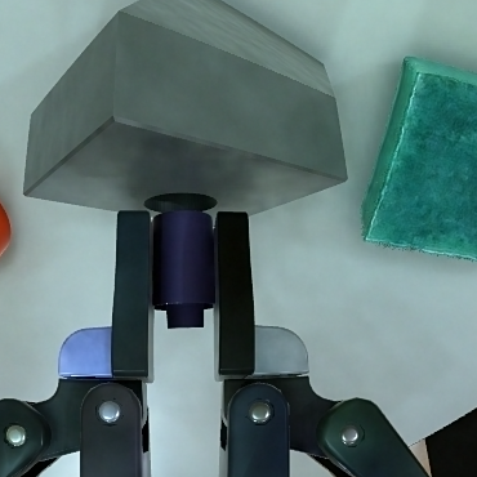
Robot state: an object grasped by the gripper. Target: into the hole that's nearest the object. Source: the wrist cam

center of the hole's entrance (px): [180, 204]
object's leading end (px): [182, 218]
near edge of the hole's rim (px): [180, 192]
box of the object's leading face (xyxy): [151, 209, 212, 226]
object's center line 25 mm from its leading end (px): [185, 315]
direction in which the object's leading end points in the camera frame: [-0.04, -0.93, 0.37]
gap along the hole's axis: 3.2 mm
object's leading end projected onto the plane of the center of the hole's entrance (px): [181, 206]
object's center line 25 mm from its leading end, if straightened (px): [184, 315]
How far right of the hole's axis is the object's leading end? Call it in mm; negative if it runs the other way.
0.3
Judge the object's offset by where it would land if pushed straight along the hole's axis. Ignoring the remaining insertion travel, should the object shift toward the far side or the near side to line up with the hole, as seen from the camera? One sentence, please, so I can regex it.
It should shift toward the near side.
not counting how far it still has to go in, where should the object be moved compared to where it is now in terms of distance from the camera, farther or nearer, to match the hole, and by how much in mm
nearer, 2.3 mm
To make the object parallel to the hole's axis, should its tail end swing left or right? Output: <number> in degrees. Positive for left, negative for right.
0
